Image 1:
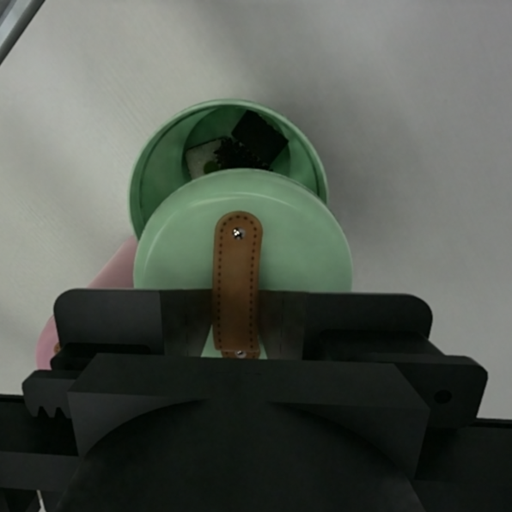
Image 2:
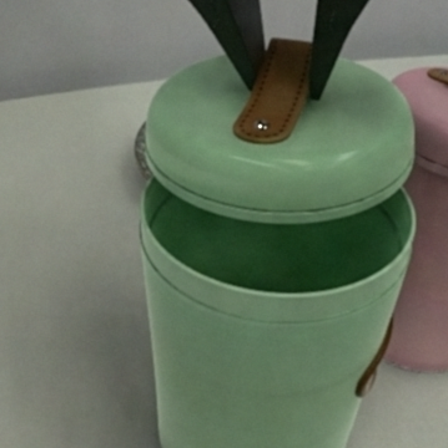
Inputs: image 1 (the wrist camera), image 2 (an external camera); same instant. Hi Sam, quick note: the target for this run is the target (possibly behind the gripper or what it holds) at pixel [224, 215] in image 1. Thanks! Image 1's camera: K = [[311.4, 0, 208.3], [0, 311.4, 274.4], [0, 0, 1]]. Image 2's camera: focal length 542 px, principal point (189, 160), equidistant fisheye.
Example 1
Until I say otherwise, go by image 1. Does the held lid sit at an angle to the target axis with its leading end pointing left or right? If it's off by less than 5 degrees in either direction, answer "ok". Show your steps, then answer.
Leading end at (239, 276)
30 mm back along its center line: (239, 305)
If it were straight, that would be at (238, 308)
The difference has a component of 1.4 px right
At about 2.19 px/mm, that's 1.4 / 2.19 = 0.6 mm
Its tail end leans asin(0.6 / 30) = 1° that way, so its leading end points left
=> ok

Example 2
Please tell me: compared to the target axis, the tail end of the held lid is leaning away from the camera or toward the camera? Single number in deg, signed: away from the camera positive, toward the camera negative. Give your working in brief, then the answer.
Leading end at (239, 276)
30 mm back along its center line: (239, 305)
If it were straight, that would be at (238, 308)
The difference has a component of 2.6 px toward the camera
At about 1.81 px/mm, that's 2.6 / 1.81 = 1.4 mm
Its tail end leans asin(1.4 / 30) = 3° that way, so its leading end points away from the camera
=> -3

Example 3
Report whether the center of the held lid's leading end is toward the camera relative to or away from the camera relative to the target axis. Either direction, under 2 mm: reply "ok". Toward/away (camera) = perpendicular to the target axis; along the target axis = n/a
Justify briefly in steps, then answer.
Image 1: leading end at (239, 276), target at (224, 215)
Image 2: leading end at (279, 139), target at (279, 197)
Let g be the gap along the axis, d the offset away from image 1's camera, and s the offset to the right in image 1
s ≈ 11.4 mm
In image 1 it looks 30.5 mm out along the axis: 0.31 g + 0.95 d - 0.11 s = 30.5
In image 2 it looks 24.5 mm out along the axis: 0.83 g + 0.54 d + 0.16 s = 24.5
Solving: g = 7.1 mm, d = 31.1 mm
=> away

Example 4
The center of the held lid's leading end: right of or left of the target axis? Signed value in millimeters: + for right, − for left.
11.4
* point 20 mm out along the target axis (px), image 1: (221, 228)
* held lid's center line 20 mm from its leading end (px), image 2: (280, 96)
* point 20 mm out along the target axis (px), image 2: (283, 151)
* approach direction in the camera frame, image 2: [0.02, 0.86, 0.51]
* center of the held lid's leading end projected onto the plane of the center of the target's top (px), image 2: (278, 153)
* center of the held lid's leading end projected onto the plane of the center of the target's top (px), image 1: (239, 270)
